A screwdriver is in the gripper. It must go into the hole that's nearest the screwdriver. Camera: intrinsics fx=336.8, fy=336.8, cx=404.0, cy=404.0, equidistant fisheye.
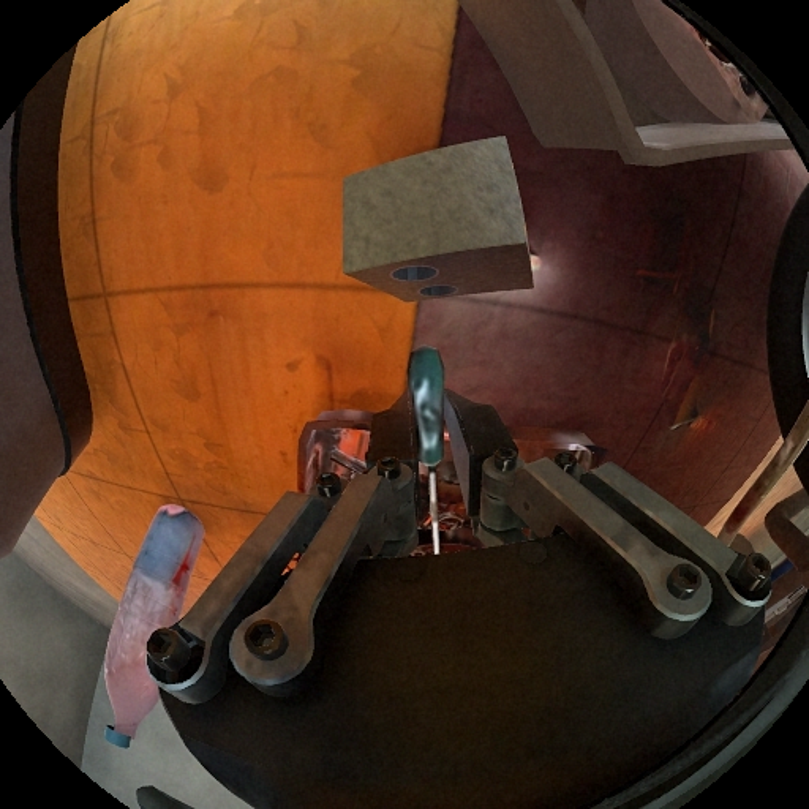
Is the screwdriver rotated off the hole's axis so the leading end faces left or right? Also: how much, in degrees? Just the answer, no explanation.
Left, 1°
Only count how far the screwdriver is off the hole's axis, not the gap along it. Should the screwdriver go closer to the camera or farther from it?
Closer
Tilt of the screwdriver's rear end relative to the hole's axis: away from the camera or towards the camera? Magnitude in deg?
Away, 5°
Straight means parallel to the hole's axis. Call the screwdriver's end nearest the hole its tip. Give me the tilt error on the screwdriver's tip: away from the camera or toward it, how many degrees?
Toward the camera, 5°
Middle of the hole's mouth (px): (414, 273)
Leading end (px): (424, 344)
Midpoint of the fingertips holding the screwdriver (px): (426, 395)
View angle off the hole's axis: 72°
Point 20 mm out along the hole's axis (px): (417, 323)
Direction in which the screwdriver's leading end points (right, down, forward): [-0.07, -0.99, -0.15]
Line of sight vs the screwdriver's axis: 89°
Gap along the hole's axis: 27.5 mm
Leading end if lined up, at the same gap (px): (418, 343)
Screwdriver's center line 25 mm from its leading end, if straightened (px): (427, 408)
